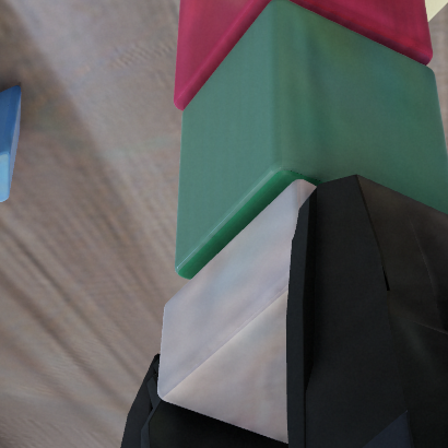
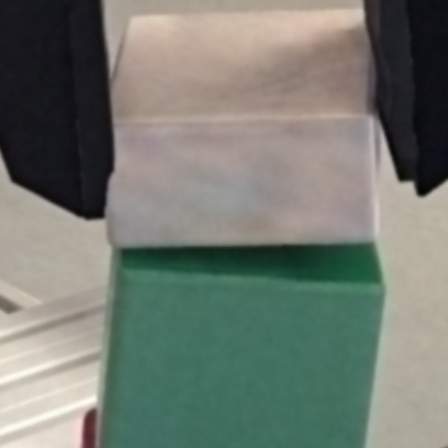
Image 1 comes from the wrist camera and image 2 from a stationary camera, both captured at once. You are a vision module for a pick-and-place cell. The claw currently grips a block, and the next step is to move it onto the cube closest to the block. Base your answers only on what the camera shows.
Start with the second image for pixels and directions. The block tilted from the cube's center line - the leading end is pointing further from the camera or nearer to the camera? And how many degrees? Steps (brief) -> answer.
Leading end at [250, 184]
10 mm back along its center line: [244, 104]
If it were straight, that would be at [258, 100]
The difference has a component of 3.3 px nearer to the camera
At about 2.95 px/mm, that's 3.3 / 2.95 = 1.1 mm
Its back end leans asin(1.1 / 10) = 6° that way, so its leading end points further from the camera
Final answer: further, 6 degrees
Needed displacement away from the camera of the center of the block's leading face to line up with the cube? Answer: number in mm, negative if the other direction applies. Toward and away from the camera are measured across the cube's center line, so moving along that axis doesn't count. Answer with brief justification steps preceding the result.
The second image: leading end at [250, 184], cube at [247, 225]
The first image: leading end at [319, 286], cube at [316, 255]
Let g be the gap along the axis, d the offset away from the second image's camera, and s the offset to the right in the second image
s ≈ -0.1 mm
In the second image it looks 4.6 mm out along the axis: 0.93 g + 0.37 d = 4.6
In the first image it looks 0.2 mm across the axis (right is positive): 0.76 d - 0.64 s = 0.2
Solving: g = 4.9 mm, d = 0.2 mm
Final answer: -0.2
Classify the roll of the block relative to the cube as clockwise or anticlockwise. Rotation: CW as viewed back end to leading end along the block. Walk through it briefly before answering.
Across its leading end, its midline runs from [121, 187] to [380, 181]
Matched to the cube, that would run from [120, 193] to [379, 175]
So it's rolled about 6° clockwise
Final answer: clockwise
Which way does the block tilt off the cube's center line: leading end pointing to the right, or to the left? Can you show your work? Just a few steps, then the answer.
Leading end at [250, 184]
10 mm back along its center line: [244, 104]
If it were straight, that would be at [258, 100]
The difference has a component of 13.0 px to the left
At about 9.01 px/mm, that's 13.0 / 9.01 = 1.4 mm
Its back end leans asin(1.4 / 10) = 8° that way, so its leading end points to the right
Final answer: right
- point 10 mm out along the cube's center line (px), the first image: [320, 320]
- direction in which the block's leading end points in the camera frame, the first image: [-0.09, -0.71, 0.70]
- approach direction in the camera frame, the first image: [-0.09, -0.82, 0.56]
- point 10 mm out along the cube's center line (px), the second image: [255, 142]
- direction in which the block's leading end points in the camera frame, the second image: [0.08, 0.92, 0.38]
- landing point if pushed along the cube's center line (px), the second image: [246, 224]
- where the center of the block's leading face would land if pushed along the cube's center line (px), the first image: [317, 255]
